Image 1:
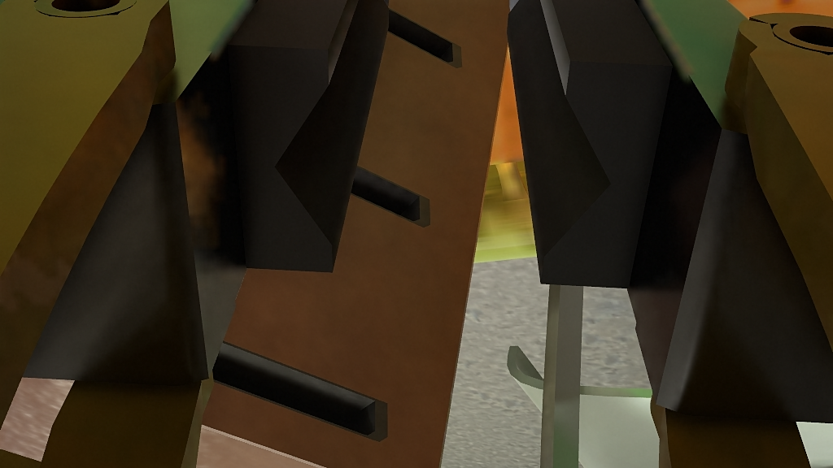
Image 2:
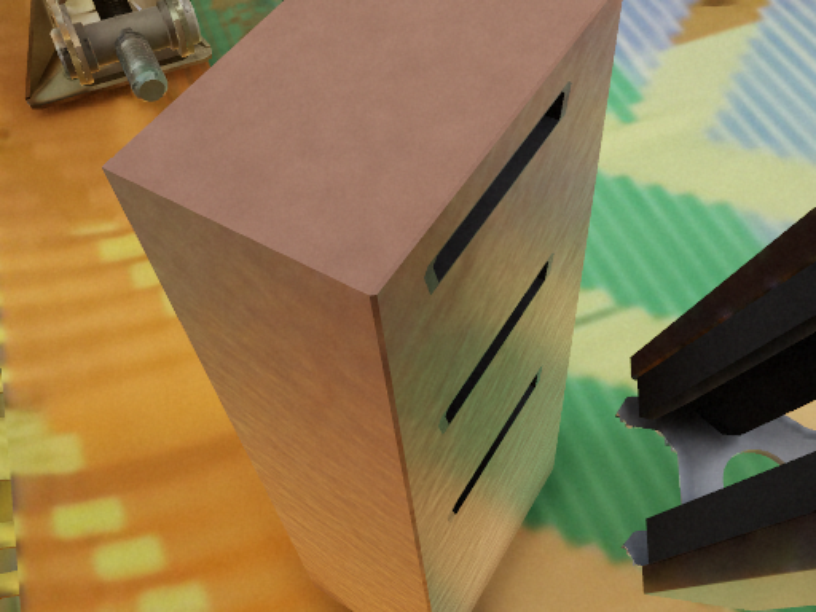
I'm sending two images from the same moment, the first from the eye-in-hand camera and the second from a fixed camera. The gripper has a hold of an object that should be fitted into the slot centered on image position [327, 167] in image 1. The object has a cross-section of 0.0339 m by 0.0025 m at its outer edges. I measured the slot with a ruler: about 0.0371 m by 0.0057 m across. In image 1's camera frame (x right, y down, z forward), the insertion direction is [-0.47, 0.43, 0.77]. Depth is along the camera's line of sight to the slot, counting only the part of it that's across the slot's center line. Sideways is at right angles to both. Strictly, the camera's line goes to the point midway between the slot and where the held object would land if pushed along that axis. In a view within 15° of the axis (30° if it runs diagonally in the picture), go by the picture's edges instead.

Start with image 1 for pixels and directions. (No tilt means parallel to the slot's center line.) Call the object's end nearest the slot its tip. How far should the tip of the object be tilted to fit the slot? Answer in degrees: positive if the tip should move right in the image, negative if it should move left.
-28.9°
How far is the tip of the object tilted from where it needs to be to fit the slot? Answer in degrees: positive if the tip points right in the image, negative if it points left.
+28.9°
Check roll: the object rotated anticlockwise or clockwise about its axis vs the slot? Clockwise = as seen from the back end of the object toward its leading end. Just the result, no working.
Anticlockwise
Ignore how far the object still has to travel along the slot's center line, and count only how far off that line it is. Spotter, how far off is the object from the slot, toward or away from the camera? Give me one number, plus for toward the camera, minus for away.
-17.5 mm
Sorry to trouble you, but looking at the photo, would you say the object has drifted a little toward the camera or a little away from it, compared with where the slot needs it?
away
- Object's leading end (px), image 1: (448, 17)
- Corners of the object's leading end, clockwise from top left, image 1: (361, 8), (538, 16), (539, 25), (360, 18)
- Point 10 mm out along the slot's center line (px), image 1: (351, 136)
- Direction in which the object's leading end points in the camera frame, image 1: [-0.01, 0.64, 0.76]
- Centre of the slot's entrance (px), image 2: (499, 340)
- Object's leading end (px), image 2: (618, 477)
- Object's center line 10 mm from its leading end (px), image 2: (675, 481)
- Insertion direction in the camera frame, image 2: [-0.84, -0.40, 0.36]
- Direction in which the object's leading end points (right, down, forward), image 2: [-1.00, -0.07, 0.02]
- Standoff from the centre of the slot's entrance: 27.2 mm
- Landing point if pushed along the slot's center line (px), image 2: (484, 409)
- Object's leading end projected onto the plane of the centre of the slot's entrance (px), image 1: (374, 110)
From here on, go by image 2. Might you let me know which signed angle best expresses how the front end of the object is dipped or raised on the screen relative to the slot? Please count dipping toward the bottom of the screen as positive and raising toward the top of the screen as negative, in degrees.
+22.1°
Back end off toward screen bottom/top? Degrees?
Toward screen top, 22.1°
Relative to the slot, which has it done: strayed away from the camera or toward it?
away
